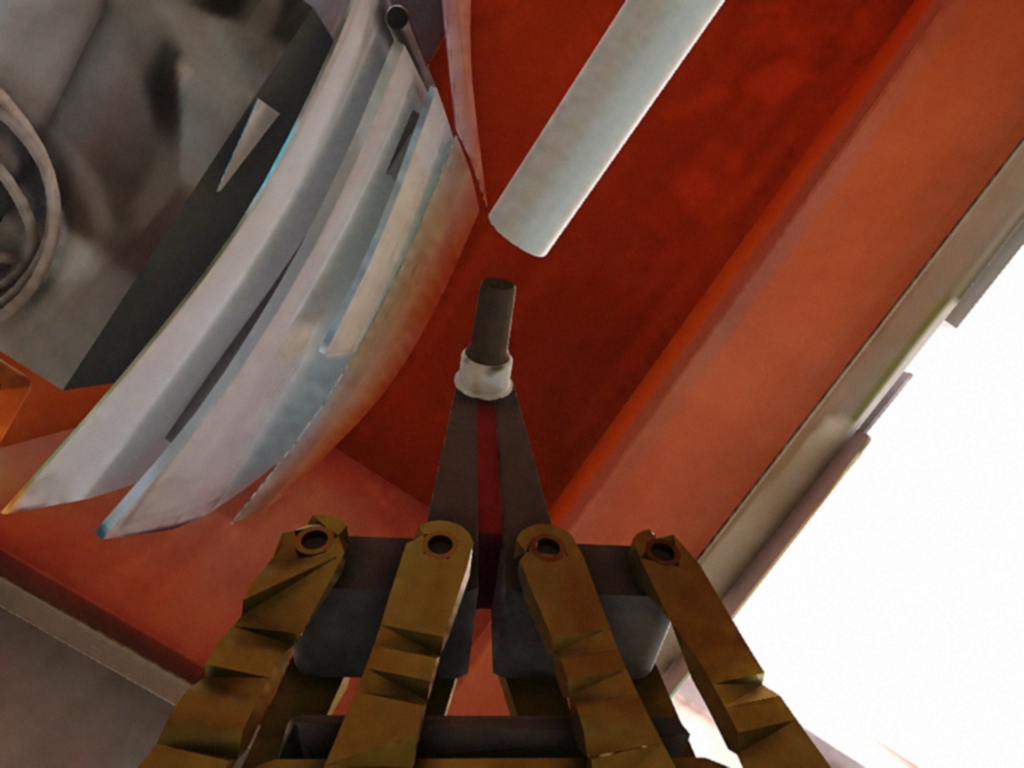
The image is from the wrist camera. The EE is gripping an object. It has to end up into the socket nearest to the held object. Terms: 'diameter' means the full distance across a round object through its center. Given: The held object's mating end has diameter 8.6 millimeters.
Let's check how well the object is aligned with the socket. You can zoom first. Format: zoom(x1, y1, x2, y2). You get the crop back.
zoom(360, 130, 630, 400)
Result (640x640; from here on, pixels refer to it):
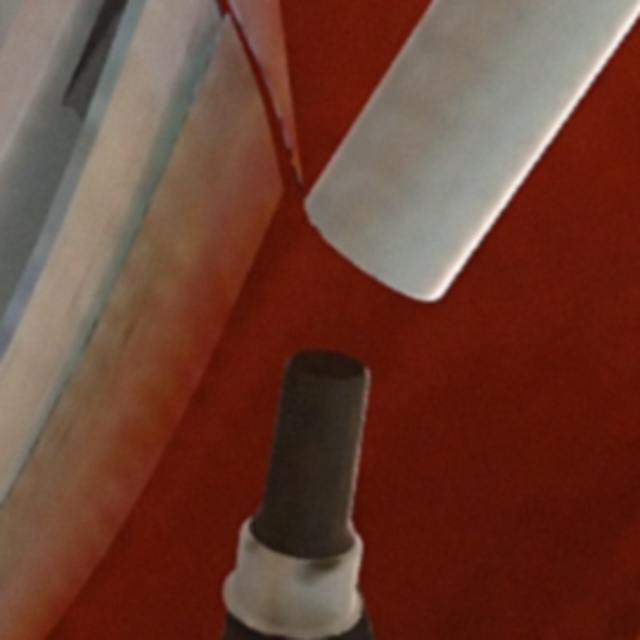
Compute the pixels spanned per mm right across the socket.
11.0
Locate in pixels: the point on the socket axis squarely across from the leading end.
(305, 351)
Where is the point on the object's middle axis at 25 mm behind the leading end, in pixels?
(295, 583)
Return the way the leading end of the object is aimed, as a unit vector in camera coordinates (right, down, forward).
[0.15, -0.84, -0.53]
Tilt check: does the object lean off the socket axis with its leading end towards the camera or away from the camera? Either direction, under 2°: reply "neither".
Towards
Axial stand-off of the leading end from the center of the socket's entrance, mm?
11.7 mm
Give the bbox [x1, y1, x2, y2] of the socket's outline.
[312, 206, 431, 294]
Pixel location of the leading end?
(328, 363)
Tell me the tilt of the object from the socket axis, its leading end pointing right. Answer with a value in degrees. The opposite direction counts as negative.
-23
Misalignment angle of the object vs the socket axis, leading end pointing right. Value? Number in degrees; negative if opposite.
-23
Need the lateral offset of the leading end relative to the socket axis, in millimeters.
2.5 mm
